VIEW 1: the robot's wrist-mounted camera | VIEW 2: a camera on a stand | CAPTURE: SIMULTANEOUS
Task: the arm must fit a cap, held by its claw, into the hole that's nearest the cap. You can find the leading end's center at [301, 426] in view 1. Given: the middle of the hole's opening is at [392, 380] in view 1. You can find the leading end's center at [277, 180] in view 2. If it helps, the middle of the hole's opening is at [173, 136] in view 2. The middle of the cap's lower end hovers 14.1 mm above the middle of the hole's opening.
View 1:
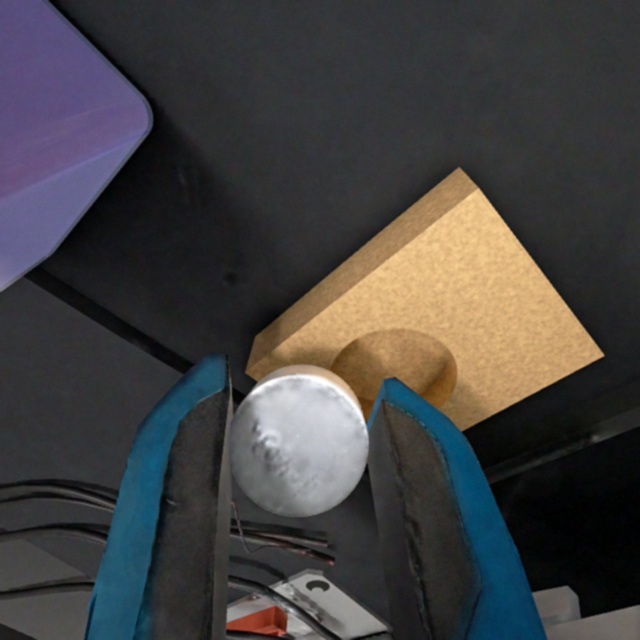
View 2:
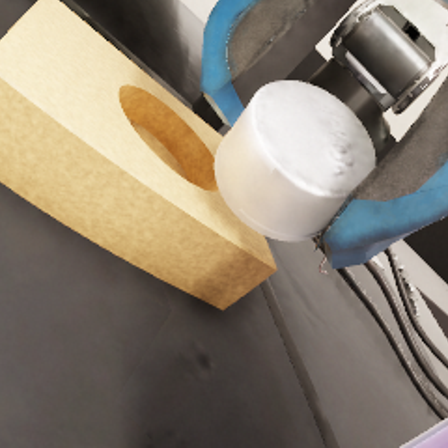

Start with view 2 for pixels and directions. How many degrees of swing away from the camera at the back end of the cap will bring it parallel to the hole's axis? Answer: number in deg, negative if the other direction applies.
34

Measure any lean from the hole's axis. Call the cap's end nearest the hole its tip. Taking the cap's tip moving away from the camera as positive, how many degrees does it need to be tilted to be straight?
-34°

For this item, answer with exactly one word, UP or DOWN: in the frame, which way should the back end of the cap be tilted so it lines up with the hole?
DOWN

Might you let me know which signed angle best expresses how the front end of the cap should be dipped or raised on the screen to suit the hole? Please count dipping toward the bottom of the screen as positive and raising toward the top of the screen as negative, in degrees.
-9°

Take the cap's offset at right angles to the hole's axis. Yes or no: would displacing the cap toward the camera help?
Yes

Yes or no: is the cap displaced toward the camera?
No
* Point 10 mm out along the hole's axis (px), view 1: [395, 401]
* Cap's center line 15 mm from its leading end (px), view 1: [299, 438]
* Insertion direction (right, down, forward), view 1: [0.04, -0.55, 0.83]
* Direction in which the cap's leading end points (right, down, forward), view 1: [0.01, 0.03, 1.00]
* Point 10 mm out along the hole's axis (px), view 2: [195, 113]
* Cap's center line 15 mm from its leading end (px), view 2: [302, 151]
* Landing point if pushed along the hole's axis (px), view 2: [243, 210]
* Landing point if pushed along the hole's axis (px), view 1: [304, 396]
